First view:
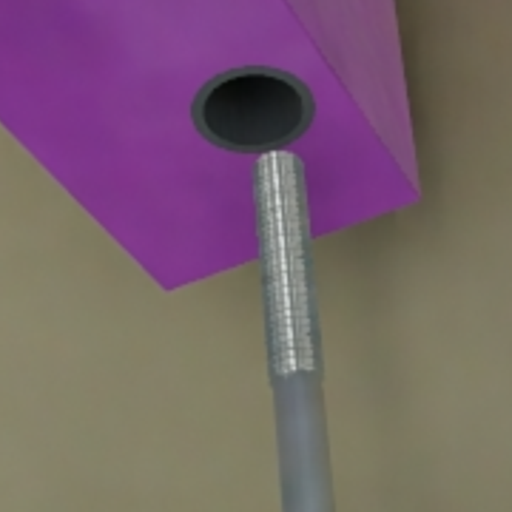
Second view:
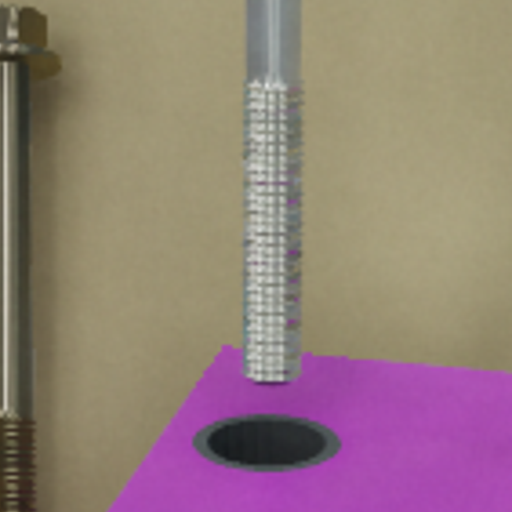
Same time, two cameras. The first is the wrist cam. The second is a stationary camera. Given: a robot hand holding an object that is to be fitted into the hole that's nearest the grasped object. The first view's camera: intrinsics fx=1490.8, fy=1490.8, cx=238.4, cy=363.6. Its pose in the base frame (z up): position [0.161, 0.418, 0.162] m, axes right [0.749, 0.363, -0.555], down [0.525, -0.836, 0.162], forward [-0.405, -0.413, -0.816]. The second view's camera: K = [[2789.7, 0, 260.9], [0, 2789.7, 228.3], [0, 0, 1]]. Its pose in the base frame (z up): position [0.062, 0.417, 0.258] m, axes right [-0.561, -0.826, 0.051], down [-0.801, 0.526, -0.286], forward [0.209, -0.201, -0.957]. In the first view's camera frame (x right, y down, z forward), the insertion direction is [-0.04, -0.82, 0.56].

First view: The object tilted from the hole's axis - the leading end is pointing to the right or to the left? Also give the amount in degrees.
left, 1°

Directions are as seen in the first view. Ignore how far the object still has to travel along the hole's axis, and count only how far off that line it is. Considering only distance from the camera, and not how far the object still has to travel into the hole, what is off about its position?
It is too far from the camera

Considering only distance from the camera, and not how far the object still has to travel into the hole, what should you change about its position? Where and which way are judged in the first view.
Move it closer to the camera

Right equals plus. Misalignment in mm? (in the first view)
1.9 mm

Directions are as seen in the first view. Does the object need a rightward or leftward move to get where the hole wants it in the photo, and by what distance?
Leftward, 1.9 mm

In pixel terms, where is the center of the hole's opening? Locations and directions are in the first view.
(253, 111)

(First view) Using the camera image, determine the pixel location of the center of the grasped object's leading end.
(277, 163)

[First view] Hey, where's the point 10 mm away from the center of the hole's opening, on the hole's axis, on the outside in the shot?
(257, 193)

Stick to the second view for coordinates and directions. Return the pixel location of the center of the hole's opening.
(266, 442)

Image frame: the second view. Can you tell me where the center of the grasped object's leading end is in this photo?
(271, 379)

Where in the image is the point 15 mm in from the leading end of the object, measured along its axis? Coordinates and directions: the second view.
(272, 196)

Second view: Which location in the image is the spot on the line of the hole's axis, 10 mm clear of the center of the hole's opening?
(268, 322)

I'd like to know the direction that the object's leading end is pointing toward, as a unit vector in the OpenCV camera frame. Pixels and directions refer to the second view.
[0.00, 0.96, 0.30]

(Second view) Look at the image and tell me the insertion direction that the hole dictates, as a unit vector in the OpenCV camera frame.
[-0.01, 0.95, 0.32]

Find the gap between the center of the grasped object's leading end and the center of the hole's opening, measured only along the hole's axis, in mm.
3.9 mm

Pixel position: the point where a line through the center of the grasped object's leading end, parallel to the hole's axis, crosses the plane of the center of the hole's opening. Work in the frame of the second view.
(271, 424)

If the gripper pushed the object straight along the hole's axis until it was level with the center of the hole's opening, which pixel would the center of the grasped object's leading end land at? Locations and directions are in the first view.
(275, 132)

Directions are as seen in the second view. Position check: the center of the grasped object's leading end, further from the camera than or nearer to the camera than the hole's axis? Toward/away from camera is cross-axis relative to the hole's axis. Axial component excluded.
further

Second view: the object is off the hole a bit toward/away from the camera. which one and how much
away, 3.6 mm
